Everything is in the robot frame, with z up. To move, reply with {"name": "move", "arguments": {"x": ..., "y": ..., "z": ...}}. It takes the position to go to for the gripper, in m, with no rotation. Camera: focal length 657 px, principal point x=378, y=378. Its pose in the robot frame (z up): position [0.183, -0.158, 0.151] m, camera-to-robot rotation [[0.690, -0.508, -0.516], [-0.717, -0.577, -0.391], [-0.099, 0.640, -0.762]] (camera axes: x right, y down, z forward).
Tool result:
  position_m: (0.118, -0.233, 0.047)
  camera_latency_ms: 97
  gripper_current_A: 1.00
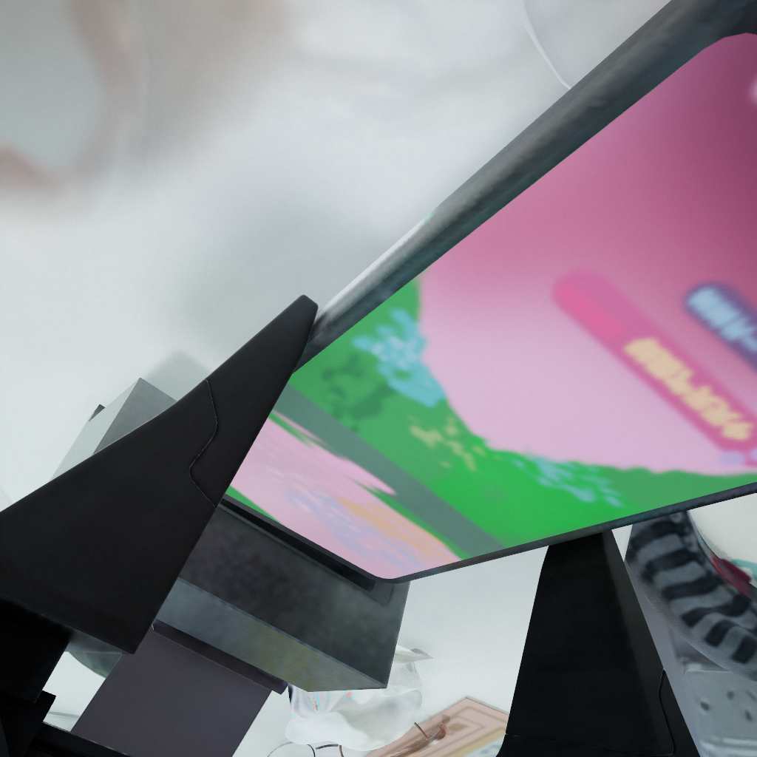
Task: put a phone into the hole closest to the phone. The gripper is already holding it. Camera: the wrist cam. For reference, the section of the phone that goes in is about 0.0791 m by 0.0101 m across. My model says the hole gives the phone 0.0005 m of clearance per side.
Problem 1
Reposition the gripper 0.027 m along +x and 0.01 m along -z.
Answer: {"name": "move", "arguments": {"x": 0.145, "y": -0.233, "z": 0.037}}
